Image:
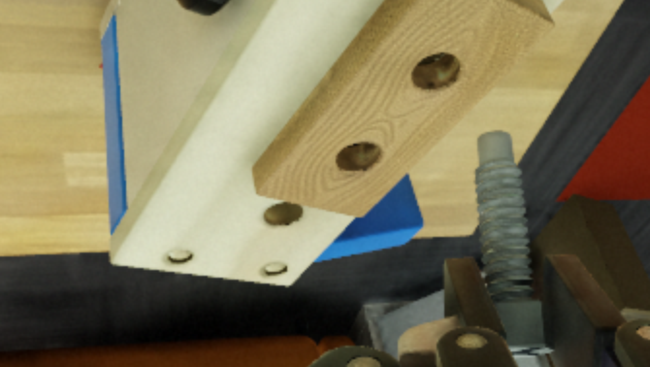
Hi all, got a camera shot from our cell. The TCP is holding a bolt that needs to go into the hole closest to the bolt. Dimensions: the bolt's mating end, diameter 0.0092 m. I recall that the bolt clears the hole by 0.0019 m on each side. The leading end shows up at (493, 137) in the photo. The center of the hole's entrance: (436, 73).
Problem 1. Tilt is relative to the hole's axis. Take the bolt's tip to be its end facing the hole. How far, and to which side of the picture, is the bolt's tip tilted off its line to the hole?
15° to the right
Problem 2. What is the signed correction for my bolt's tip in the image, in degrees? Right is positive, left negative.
-15°
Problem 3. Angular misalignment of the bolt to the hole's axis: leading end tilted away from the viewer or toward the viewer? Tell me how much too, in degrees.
11° toward
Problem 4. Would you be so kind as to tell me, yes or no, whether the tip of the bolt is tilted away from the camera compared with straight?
No
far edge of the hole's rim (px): (443, 88)
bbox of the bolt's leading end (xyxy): [476, 129, 511, 144]
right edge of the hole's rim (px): (460, 62)
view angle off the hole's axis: 48°
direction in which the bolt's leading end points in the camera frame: [-0.05, -0.95, 0.30]
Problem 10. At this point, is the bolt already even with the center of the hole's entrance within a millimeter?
no
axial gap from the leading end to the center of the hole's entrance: 25.2 mm
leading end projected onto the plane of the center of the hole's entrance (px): (463, 64)
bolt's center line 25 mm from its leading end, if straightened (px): (528, 220)
